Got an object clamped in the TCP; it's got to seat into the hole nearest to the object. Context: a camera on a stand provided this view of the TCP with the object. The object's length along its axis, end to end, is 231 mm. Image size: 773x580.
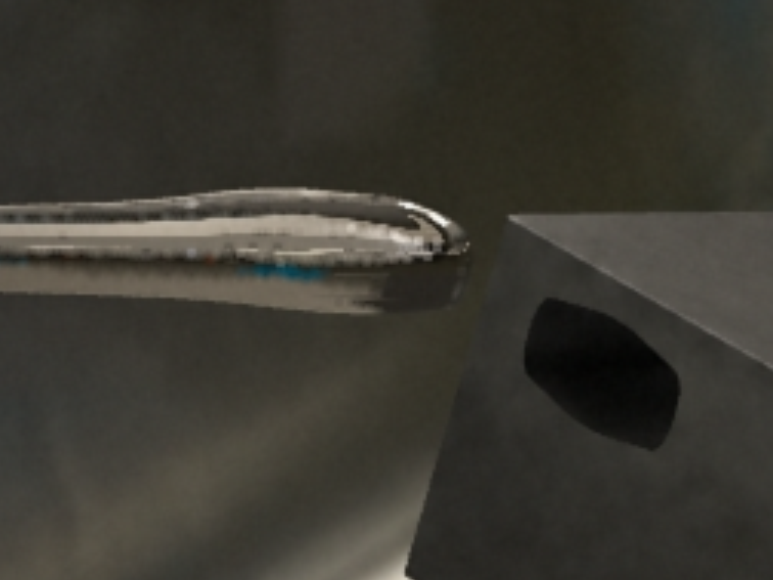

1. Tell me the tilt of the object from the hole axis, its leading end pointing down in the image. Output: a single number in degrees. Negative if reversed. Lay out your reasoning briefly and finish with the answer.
Leading end at [445, 251]
50 mm back along its center line: [107, 248]
If it were straight, that would be at [102, 258]
The difference has a component of 9.1 px up in the image
At about 9.74 px/mm, that's 9.1 / 9.74 = 0.9 mm
Its tail end leans asin(0.9 / 50) = 1° that way, so its leading end points down in the image
Answer: 1

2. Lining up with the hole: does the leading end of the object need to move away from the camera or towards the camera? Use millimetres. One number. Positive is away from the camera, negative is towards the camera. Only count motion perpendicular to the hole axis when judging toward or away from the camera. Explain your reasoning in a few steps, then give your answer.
Leading end at [445, 251], hole at [600, 373]
Gap along the axis ≈ 20.3 mm
Pushed straight in, it lands at [569, 248]
Its miss has a component of 26.2 px away from the camera
Scale that way ≈ 6.43 px/mm
Offset = 26.2 / 6.43 = 4.1 mm
Answer: -4.1

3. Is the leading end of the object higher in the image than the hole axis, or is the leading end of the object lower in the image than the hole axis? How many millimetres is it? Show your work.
Leading end at [445, 251], hole at [600, 373]
Gap along the axis ≈ 20.3 mm
Pushed straight in, it lands at [569, 248]
Its miss has a component of 125.5 px up in the image
Scale that way ≈ 8.79 px/mm
Offset = 125.5 / 8.79 = 14.3 mm
Answer: 14.3 mm higher
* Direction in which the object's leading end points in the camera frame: [0.68, 0.02, 0.73]
